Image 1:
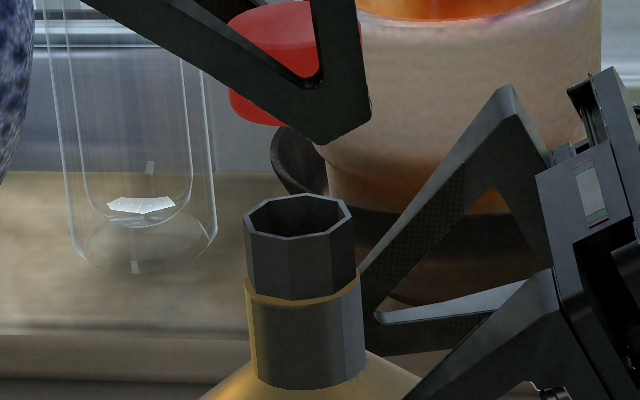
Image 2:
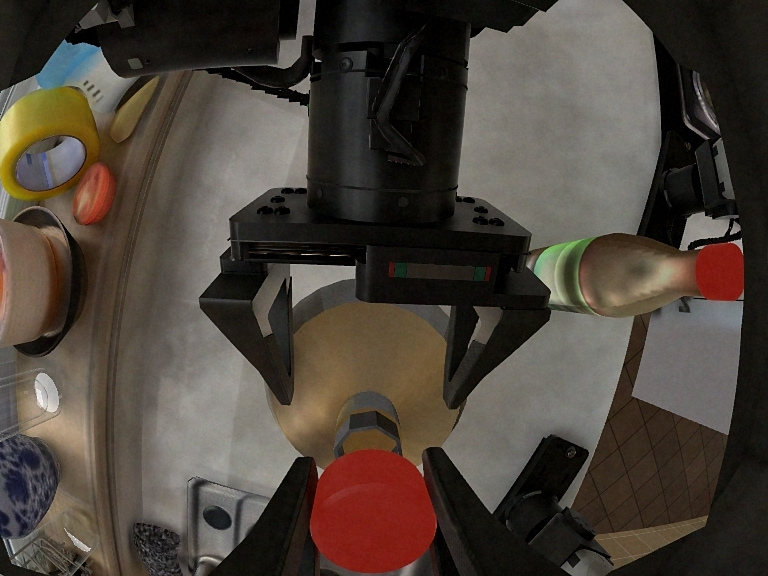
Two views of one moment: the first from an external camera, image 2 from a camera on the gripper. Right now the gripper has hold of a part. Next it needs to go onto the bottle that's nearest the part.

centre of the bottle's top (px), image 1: (296, 216)
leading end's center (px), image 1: (298, 102)
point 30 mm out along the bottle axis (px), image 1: (287, 100)
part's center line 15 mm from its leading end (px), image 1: (292, 42)
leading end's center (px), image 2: (371, 493)
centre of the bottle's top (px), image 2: (369, 457)
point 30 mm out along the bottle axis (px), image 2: (370, 501)
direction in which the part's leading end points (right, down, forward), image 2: [-0.06, -0.01, 1.00]
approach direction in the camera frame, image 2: [-0.05, -0.01, 1.00]
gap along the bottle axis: 29.3 mm
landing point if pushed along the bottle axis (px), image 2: (369, 451)
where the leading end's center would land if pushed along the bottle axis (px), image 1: (307, 215)
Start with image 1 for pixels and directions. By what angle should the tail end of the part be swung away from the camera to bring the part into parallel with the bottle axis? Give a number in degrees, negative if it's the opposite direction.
0.5
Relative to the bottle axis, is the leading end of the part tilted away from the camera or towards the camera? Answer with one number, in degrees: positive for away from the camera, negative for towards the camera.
0.5
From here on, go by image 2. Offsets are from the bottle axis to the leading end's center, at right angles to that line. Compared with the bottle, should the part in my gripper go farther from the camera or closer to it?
It should go farther from the camera.
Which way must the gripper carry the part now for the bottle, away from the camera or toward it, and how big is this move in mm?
Away from the camera, 2.5 mm.
